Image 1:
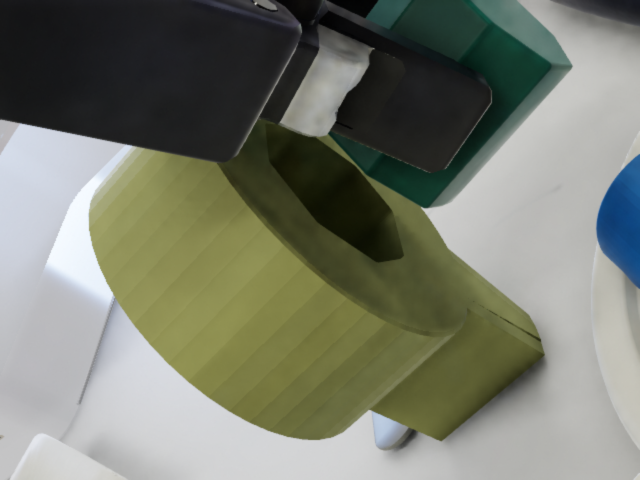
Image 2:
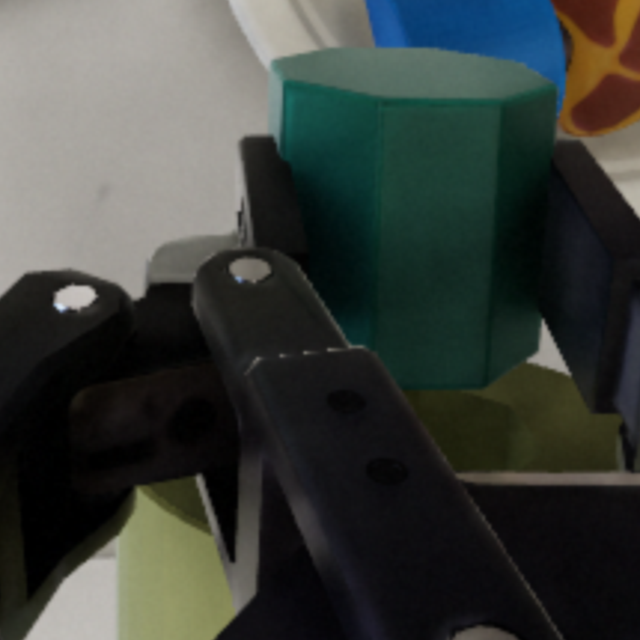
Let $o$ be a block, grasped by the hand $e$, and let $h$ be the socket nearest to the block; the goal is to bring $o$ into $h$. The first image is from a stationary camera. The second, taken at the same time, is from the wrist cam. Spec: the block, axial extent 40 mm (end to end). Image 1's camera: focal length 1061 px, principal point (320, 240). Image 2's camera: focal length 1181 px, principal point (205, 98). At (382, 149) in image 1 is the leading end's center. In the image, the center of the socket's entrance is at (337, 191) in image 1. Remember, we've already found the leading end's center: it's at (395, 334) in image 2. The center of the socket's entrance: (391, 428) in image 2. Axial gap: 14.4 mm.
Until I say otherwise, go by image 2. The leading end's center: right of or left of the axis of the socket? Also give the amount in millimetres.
right, 0.3 mm
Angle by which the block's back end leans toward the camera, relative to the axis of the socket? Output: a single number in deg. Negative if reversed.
5
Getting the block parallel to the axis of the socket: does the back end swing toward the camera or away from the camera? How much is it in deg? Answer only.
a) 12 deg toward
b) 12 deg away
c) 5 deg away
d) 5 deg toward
c
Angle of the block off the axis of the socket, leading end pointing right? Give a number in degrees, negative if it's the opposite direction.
-1
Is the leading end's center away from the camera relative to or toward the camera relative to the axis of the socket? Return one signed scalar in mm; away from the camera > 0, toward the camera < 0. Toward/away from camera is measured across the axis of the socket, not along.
0.5
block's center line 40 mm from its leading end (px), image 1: (501, 5)
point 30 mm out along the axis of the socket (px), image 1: (430, 97)
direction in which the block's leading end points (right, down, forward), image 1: [-0.58, 0.70, 0.42]
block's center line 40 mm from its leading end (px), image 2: (409, 69)
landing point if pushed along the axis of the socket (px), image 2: (393, 427)
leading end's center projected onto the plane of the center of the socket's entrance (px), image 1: (339, 193)
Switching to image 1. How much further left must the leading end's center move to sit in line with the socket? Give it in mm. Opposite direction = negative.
0.5
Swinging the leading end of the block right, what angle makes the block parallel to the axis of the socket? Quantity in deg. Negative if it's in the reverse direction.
-5
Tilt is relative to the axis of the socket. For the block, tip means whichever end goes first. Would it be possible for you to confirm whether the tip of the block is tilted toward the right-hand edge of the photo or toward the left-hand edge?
It is tilted toward the right-hand edge.
